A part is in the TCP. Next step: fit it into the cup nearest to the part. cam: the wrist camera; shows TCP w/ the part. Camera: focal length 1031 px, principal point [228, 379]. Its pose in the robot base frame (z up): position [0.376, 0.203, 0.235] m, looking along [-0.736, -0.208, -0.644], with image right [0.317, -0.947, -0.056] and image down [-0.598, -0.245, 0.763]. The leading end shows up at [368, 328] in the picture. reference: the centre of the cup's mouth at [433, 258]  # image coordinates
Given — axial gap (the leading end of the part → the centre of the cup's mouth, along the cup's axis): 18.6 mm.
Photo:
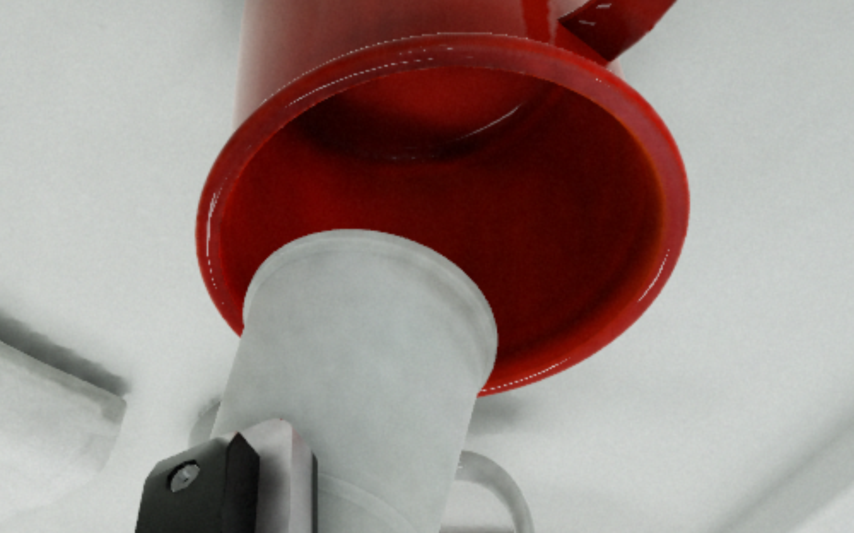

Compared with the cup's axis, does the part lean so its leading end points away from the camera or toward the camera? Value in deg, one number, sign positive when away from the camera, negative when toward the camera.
4
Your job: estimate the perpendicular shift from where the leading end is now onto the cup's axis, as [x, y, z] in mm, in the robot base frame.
[4.6, -12.1, 0.0]
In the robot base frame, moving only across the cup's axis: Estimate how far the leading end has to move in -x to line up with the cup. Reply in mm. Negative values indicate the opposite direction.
-4.6
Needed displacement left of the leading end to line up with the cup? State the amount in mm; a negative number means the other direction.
-12.8
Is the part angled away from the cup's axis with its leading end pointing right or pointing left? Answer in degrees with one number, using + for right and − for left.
13
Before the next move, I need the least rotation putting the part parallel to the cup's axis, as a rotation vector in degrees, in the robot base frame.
[13, 2, 0]
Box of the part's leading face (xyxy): [246, 227, 498, 414]
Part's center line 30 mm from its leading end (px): [331, 455]
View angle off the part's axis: 45°
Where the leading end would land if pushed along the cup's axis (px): [365, 257]
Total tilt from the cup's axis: 14°
